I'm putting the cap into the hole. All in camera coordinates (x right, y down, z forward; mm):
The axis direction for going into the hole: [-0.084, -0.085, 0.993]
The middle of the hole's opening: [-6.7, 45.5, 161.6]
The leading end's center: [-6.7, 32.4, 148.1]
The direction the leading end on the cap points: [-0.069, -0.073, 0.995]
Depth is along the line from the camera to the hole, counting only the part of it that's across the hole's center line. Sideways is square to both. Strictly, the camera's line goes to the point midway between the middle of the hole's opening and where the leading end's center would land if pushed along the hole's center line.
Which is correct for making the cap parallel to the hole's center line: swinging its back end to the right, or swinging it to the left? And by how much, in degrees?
1 deg right
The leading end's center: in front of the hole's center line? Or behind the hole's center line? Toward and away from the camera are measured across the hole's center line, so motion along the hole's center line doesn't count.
In front
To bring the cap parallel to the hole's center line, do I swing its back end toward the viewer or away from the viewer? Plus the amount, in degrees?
1 deg away
